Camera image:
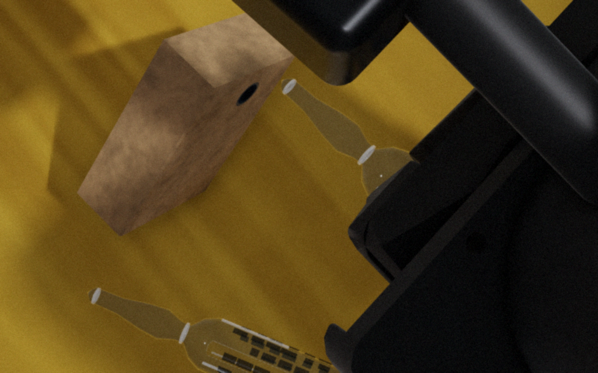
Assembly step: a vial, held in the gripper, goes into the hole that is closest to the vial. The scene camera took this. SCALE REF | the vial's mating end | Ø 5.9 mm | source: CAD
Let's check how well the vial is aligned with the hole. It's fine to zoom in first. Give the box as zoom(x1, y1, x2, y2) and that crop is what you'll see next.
zoom(240, 10, 390, 160)
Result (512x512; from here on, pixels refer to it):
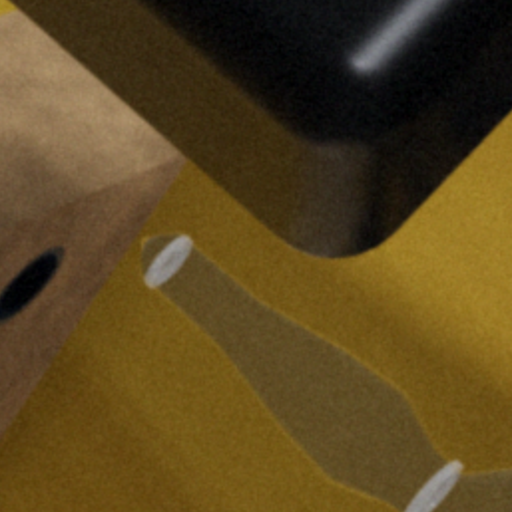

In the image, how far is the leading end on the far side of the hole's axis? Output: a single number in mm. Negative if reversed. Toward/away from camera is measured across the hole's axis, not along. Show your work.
Leading end at (142, 238), hole at (25, 286)
Gap along the axis ≈ 4.2 mm
Pushed straight in, it lands at (106, 204)
Its miss has a component of 1.5 px farther from the camera
Scale that way ≈ 3.39 px/mm
Offset = 1.5 / 3.39 = 0.4 mm
Final answer: 0.4
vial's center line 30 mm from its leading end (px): (413, 477)
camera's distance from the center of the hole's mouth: 29.5 cm
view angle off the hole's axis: 74°
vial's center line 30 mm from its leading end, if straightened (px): (405, 486)
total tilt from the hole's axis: 2°
